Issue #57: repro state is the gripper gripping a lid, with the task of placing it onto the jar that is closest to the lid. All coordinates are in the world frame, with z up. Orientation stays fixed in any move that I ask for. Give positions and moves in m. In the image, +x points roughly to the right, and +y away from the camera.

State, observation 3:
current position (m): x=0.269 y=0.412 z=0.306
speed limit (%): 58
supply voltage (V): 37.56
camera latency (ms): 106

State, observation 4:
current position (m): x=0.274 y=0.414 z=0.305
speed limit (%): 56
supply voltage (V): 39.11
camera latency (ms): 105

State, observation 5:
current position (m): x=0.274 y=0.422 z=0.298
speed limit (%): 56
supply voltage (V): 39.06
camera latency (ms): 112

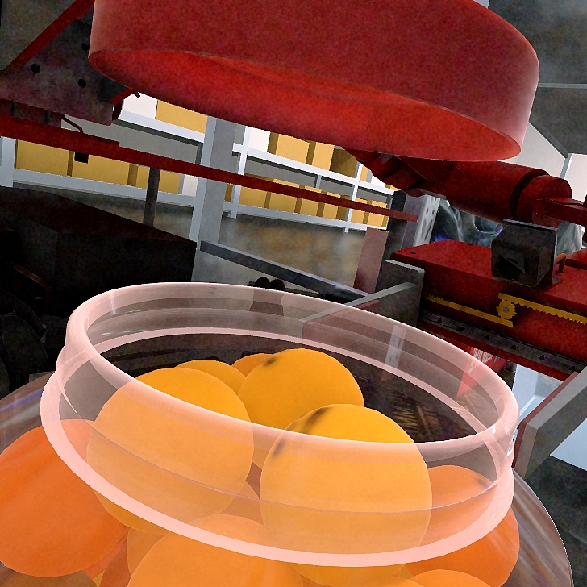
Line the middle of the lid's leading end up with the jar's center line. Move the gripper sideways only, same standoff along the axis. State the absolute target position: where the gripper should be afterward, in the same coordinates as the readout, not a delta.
x=0.284 y=0.397 z=0.298

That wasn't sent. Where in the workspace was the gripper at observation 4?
x=0.274 y=0.414 z=0.305

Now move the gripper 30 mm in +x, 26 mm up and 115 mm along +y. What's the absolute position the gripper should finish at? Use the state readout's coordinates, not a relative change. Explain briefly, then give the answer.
Now at x=0.274 y=0.422 z=0.298
Move by x=0.030 y=0.115 z=0.026
x: 0.274 + 0.030 = 0.304
y: 0.422 + 0.115 = 0.537
z: 0.298 + 0.026 = 0.324
Final answer: x=0.304 y=0.537 z=0.324
